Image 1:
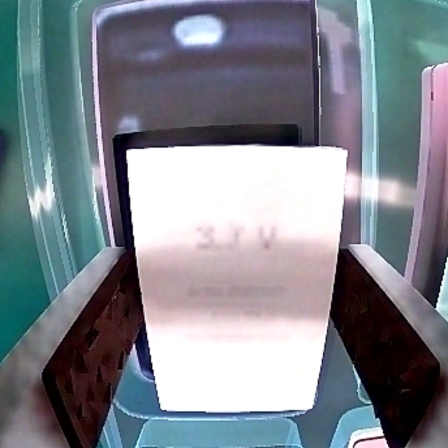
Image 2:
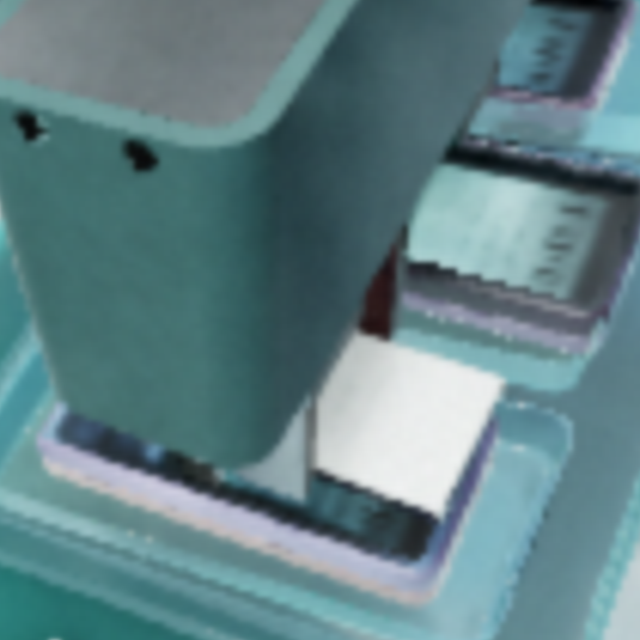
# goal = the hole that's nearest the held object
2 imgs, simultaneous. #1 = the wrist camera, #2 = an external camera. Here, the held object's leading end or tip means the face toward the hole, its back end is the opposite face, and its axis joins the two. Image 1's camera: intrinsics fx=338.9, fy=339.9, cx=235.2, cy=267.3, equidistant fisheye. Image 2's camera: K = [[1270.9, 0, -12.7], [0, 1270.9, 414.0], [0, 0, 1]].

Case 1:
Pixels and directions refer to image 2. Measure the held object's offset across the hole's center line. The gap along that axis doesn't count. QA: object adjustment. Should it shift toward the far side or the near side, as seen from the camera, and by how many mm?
Near side, 4 mm

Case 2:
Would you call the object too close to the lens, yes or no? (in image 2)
No

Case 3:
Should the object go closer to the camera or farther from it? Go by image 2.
Closer

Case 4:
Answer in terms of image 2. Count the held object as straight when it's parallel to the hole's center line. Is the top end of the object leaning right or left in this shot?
Right.

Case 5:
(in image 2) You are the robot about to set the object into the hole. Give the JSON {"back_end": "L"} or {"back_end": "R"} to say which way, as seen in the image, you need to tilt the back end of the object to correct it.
{"back_end": "L"}

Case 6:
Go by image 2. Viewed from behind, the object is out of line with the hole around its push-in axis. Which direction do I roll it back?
Counterclockwise

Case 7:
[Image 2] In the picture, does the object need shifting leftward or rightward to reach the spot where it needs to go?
It needs shifting leftward.

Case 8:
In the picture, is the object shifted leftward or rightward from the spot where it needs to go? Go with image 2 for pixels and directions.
It's shifted rightward.

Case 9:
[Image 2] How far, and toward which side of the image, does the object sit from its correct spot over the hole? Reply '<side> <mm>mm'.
right 5mm
